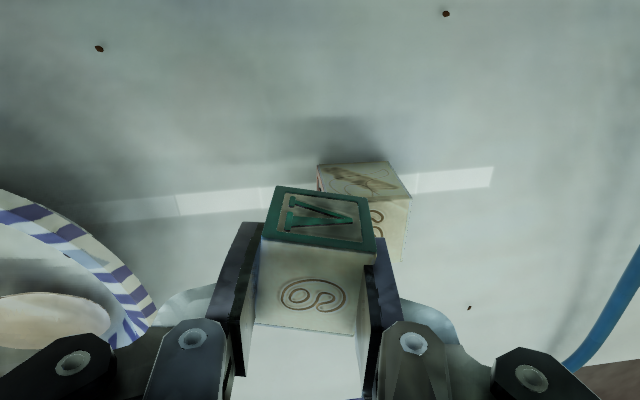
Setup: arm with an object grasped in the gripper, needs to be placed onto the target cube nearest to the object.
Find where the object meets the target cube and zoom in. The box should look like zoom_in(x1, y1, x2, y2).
zoom_in(90, 30, 450, 390)
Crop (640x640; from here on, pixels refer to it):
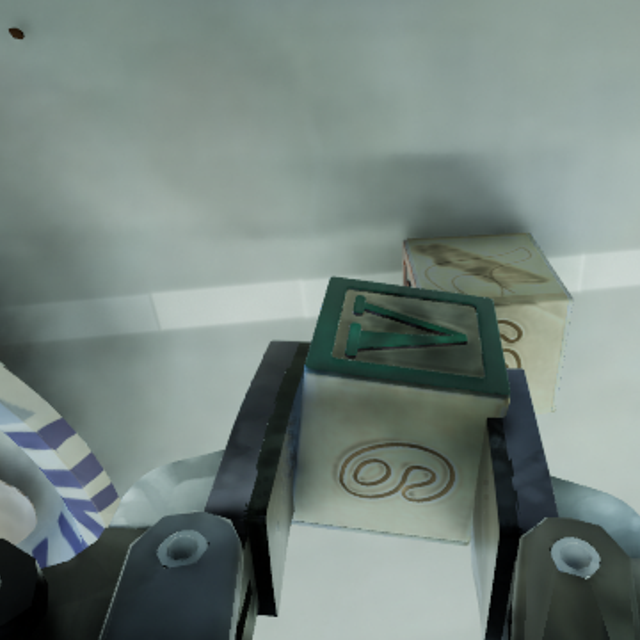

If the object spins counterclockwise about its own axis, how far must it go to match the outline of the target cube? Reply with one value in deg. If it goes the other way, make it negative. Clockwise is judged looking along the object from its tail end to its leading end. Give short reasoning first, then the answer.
Across its leading end, its midline runs from (321, 345) to (475, 368)
Matched to the target cube, that would run from (321, 355) to (477, 358)
So it's rolled about 9° clockwise
So: 9

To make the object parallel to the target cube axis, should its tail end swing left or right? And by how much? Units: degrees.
right, 7 degrees

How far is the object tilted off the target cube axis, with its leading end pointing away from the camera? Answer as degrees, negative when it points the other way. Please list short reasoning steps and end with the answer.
Leading end at (399, 357)
20 mm back along its center line: (393, 423)
If it were straight, that would be at (413, 431)
The difference has a component of 11.9 px towards the camera
At about 4.48 px/mm, that's 11.9 / 4.48 = 2.7 mm
Its tail end leans asin(2.7 / 20) = 8° that way, so its leading end points away from the camera
So: 8

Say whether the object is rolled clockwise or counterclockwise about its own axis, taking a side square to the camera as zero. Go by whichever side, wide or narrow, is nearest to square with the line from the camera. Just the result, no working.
clockwise

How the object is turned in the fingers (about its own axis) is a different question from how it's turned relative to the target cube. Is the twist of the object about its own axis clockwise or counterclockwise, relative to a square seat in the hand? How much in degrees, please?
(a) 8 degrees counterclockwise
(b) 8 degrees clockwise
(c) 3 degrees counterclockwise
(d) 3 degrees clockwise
b

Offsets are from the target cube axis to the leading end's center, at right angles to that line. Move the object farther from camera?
Yes

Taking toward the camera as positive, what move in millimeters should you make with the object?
-12.4 mm
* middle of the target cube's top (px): (493, 365)
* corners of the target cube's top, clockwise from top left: (421, 307), (575, 297), (555, 414), (419, 426)
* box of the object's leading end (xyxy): [314, 272, 493, 432]
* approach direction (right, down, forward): [-0.12, -0.54, 0.83]
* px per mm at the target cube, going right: 4.9
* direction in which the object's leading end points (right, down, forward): [0.03, -0.46, 0.89]
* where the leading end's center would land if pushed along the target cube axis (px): (396, 341)
